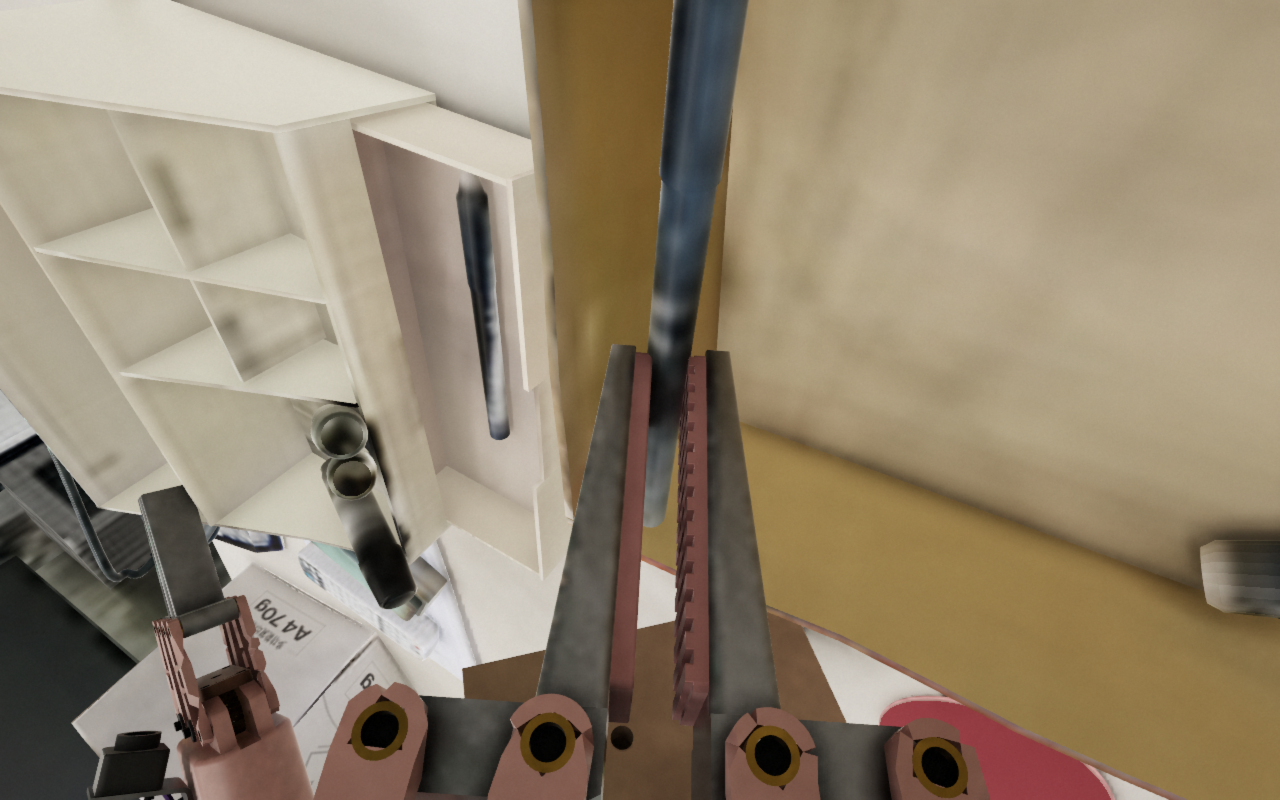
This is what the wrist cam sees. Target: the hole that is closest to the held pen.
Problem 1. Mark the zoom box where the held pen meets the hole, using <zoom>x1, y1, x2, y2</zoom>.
<zoom>370, 320, 840, 790</zoom>
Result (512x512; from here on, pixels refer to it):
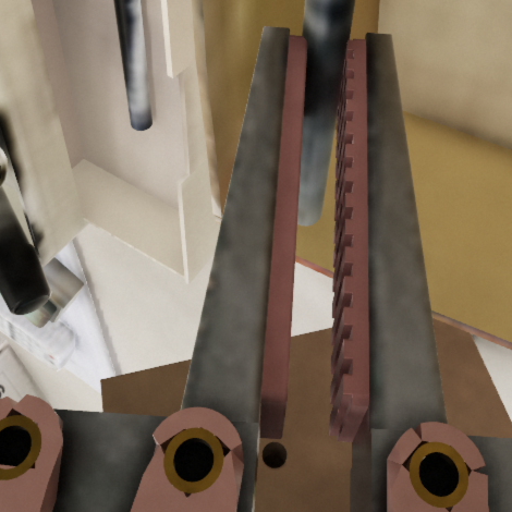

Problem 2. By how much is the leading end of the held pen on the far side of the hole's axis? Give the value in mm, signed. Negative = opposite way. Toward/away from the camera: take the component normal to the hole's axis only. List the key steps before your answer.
Leading end at (304, 213), hole at (274, 454)
Gap along the axis ≈ 125.4 mm
Pushed straight in, it lands at (276, 427)
Its miss has a component of 27.6 px further from the camera
Scale that way ≈ 3.06 px/mm
Offset = 27.6 / 3.06 = 9.0 mm
Answer: 9.0

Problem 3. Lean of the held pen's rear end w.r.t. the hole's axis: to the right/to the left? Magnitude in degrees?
0 degrees

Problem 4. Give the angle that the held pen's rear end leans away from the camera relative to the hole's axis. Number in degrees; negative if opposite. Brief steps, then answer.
If it were straight, the held pen would be seen about 36° from end-on
It's seen about 30° from end-on
Its rear end leans 36 - 30 = 6° nearer to the camera, so its leading end points further from the camera
Answer: -6

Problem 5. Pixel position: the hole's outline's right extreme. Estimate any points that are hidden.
(286, 456)

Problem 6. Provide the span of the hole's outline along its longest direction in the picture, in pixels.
27 px

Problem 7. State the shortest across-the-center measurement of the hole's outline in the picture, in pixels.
25 px

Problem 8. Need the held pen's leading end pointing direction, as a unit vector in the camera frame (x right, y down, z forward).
[-0.05, 0.63, 0.77]

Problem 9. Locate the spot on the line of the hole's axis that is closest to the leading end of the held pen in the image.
(302, 247)
